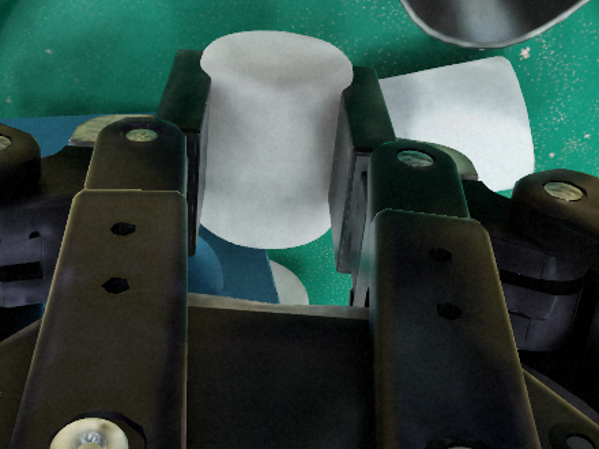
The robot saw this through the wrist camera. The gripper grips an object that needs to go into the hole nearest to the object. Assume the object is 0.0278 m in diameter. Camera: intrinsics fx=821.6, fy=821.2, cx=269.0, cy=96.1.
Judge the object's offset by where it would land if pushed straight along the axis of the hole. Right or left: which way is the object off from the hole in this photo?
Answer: It's off to the right.
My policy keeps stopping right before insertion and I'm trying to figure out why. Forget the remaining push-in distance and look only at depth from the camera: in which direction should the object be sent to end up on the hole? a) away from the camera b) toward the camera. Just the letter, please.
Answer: b
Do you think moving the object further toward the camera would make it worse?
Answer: No
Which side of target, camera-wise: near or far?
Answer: Far.
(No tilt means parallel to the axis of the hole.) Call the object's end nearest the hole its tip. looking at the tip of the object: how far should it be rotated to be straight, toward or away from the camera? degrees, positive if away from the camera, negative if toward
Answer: +9°
